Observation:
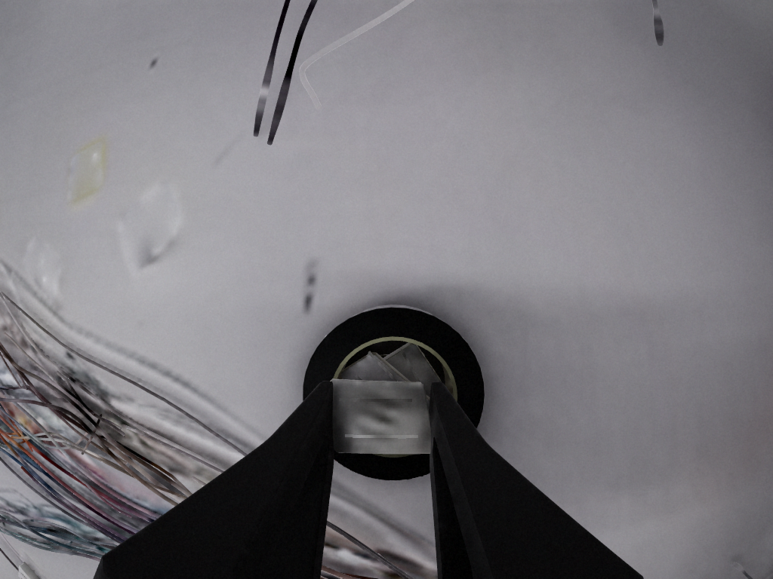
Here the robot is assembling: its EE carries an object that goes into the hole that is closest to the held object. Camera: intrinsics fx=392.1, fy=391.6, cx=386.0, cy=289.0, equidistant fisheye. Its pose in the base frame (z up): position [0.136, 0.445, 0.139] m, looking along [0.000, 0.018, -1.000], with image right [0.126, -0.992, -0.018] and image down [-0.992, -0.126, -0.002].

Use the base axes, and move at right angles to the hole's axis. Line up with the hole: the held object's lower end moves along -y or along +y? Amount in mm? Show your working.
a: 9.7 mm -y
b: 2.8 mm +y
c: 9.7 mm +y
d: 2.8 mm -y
Move right ≈ 3.0 mm, along [0.08, -1.00, 0.00]
Move farther from the camera ≈ -2.5 mm, along [-1.00, -0.08, 0.00]
y: 3.0 × -1.0 + -2.5 × -0.08 = -2.8 mm
Final answer: d
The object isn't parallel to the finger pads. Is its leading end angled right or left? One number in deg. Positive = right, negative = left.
0
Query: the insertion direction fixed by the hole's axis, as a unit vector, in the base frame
[0.00, 0.00, -1.00]
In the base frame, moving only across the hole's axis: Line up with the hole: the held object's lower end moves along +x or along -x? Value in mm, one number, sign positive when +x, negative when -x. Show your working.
Move right ≈ 3.0 mm, along [0.08, -1.00, 0.00]
Move farther from the camera ≈ -2.5 mm, along [-1.00, -0.08, 0.00]
x: 3.0 × 0.08 + -2.5 × -1.0 = 2.7 mm
Final answer: 2.7
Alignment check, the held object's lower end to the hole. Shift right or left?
right
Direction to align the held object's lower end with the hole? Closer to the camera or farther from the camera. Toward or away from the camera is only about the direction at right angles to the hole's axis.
closer
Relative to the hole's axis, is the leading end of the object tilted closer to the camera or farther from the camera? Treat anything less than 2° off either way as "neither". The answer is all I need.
farther
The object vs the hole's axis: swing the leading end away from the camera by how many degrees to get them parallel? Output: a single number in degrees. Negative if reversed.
-13
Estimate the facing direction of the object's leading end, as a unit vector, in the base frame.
[-0.23, -0.04, -0.97]
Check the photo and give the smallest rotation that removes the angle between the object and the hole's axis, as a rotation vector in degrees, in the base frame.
[2, -13, 0]
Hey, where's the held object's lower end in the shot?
(382, 414)
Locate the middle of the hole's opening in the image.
(393, 399)
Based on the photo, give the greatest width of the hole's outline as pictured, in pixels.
120
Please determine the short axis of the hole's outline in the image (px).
113
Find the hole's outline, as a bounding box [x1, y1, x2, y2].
[334, 340, 453, 453]
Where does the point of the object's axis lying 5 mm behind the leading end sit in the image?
(382, 416)
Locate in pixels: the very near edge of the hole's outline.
(396, 340)
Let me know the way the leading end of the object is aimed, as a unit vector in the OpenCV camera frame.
[0.03, 0.23, 0.97]
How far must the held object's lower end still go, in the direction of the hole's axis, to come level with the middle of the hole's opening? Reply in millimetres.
7.7 mm
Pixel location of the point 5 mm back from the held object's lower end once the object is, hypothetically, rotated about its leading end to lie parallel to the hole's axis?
(382, 420)
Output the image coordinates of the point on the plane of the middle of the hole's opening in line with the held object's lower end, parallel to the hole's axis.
(383, 407)
